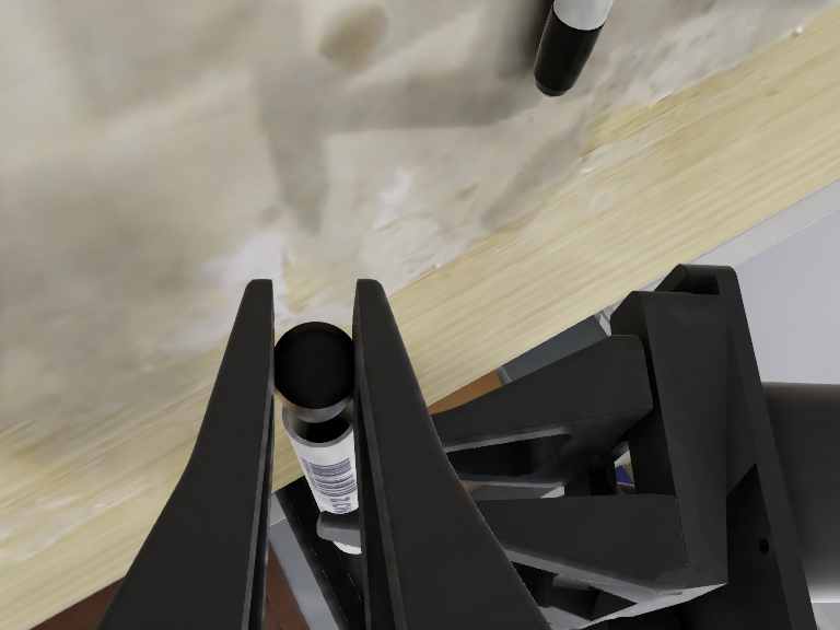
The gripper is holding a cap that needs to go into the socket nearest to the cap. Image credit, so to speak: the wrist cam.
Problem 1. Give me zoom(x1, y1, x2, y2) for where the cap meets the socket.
zoom(210, 270, 420, 480)
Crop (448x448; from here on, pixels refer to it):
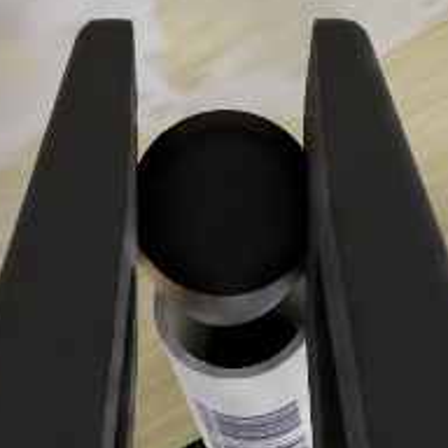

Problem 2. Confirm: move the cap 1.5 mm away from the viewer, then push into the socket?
Not yet. That move goes the wrong way. Swing the cap's back end 2.5 deg to the left and 12.8 deg away from the viewer, pivoting on its leading end. Move the cap 1.5 mm toward the viewer. Then slide it straight in.
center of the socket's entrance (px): (236, 298)
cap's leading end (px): (225, 254)
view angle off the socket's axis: 20.2 deg
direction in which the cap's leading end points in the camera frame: [-0.11, 0.24, 0.96]

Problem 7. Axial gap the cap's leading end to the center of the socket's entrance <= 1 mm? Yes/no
no
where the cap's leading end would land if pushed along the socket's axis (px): (233, 281)
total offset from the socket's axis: 1.6 mm
